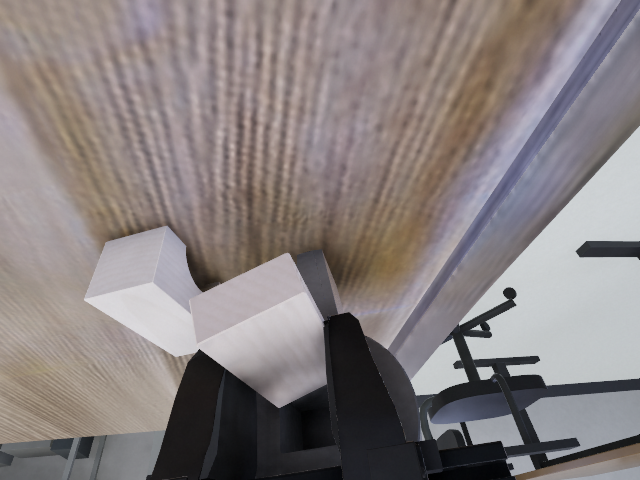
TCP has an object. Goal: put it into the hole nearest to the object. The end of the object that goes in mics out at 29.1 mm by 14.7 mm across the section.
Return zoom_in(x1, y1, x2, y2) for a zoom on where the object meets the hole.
zoom_in(190, 230, 440, 480)
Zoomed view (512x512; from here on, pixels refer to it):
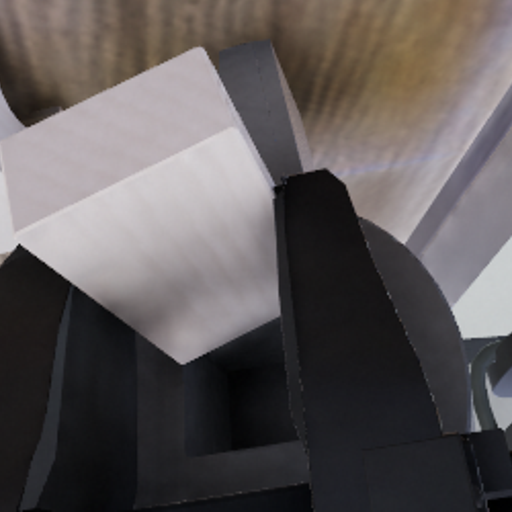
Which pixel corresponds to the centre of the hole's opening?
(277, 377)
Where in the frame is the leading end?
(241, 292)
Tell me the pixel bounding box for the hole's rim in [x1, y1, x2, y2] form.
[182, 300, 387, 458]
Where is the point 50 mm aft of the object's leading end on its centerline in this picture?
(142, 171)
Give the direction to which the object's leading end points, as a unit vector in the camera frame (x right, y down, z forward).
[0.24, 0.61, 0.76]
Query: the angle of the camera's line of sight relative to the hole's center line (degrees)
18 degrees
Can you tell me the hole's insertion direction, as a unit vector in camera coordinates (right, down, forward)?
[0.24, 0.61, 0.76]
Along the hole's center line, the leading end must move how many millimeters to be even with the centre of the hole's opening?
2.0 mm
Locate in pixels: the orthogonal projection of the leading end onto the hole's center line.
(275, 374)
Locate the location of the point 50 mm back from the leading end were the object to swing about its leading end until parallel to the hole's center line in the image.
(141, 173)
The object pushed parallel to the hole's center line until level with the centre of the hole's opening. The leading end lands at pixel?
(243, 295)
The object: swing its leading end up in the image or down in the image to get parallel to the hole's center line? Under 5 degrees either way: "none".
none
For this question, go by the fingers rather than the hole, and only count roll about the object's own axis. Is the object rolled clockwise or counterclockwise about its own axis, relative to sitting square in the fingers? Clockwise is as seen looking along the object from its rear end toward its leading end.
Counterclockwise
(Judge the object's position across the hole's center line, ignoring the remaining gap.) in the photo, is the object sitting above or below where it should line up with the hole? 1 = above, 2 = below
1
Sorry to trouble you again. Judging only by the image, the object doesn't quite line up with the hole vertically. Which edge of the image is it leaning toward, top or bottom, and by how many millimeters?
Top, 14.3 mm
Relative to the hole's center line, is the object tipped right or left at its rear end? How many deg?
0 degrees
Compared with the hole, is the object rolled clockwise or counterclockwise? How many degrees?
Counterclockwise, 16 degrees
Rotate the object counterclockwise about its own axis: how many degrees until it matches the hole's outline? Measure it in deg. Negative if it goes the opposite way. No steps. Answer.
-16
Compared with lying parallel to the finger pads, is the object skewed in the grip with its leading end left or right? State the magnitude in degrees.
0 degrees
